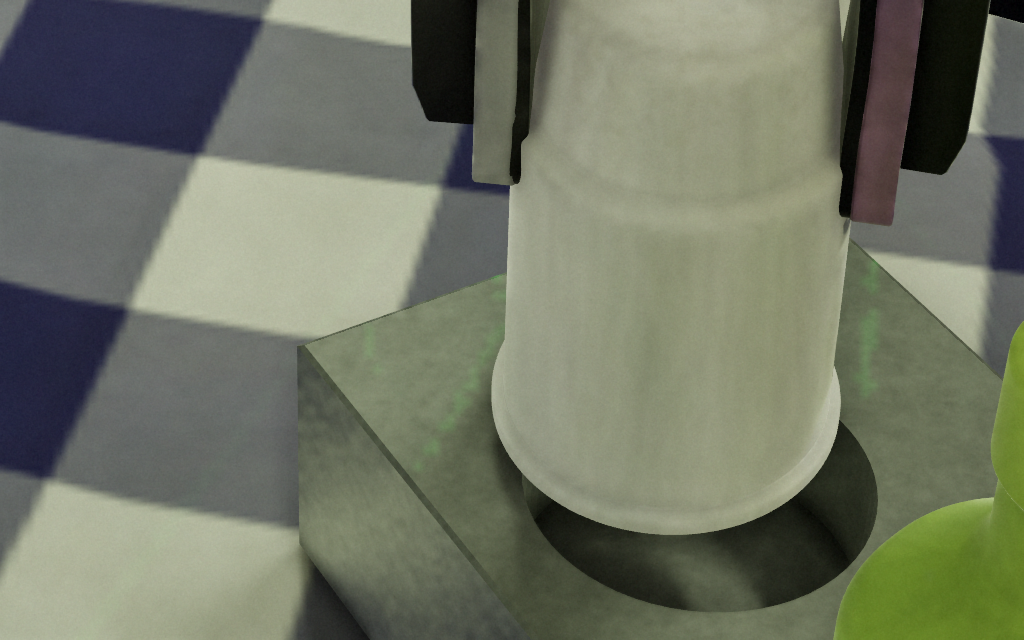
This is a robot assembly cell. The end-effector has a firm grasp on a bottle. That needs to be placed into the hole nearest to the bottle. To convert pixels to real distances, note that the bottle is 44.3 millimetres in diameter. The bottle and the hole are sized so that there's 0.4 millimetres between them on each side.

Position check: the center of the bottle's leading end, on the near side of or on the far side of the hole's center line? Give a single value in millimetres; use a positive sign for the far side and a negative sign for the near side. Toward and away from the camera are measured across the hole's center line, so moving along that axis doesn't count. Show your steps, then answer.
Bottom at (664, 400), hole at (699, 480)
Gap along the axis ≈ 6.0 mm
Pushed straight in, it lands at (660, 434)
Its miss has a component of 40.6 px to the far side
Scale that way ≈ 5.38 px/mm
Offset = 40.6 / 5.38 = 7.5 mm
=> 7.5
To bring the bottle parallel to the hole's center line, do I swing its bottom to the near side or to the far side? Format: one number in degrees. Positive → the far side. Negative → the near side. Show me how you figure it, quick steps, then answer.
Bottom at (664, 400)
50 mm back along its center line: (687, 107)
If it were straight, that would be at (702, 79)
The difference has a component of 27.8 px to the near side
At about 5.09 px/mm, that's 27.8 / 5.09 = 5.5 mm
Its tail end leans asin(5.5 / 50) = 6° that way, so its bottom points to the far side
=> -6
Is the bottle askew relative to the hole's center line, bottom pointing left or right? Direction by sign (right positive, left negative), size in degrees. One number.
1
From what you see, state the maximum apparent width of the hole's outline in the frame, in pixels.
357
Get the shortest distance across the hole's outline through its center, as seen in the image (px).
246
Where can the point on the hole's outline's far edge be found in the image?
(713, 363)
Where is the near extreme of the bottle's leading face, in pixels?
(647, 535)
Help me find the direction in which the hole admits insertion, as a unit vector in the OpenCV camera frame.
[-0.05, 0.76, 0.65]
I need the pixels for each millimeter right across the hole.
7.9
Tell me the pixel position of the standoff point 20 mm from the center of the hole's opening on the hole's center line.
(715, 362)
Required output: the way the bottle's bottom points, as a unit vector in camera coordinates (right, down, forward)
[-0.01, 0.68, 0.73]
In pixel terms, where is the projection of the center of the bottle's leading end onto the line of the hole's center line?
(704, 446)
